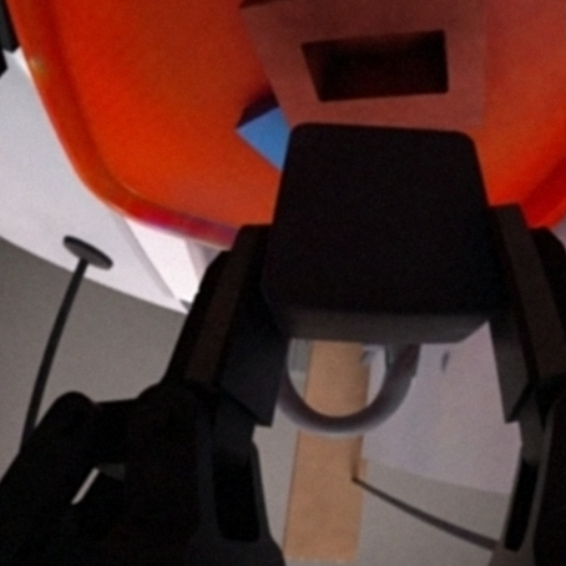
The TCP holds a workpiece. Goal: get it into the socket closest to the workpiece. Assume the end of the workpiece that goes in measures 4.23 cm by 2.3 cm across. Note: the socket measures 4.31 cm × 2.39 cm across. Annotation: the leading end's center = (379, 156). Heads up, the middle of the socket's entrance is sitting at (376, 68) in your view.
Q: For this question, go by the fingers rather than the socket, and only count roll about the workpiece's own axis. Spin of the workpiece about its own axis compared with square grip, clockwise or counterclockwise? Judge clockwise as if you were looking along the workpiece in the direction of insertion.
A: clockwise
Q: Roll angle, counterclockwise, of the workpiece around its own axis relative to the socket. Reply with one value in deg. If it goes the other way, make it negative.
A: -15
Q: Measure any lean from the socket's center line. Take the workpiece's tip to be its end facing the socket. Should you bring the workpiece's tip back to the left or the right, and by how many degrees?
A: The right, 5°
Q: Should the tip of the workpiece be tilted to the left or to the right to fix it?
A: The tip should be tilted to the right.
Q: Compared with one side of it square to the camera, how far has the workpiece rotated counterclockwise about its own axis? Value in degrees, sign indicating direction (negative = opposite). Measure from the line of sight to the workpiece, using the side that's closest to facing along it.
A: -7
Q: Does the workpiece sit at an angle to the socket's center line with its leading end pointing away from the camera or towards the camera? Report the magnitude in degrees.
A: away, 1°
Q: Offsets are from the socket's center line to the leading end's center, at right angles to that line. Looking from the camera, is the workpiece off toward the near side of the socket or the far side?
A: Far side
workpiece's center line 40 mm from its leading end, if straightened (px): (363, 316)
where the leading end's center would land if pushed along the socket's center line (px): (386, 73)
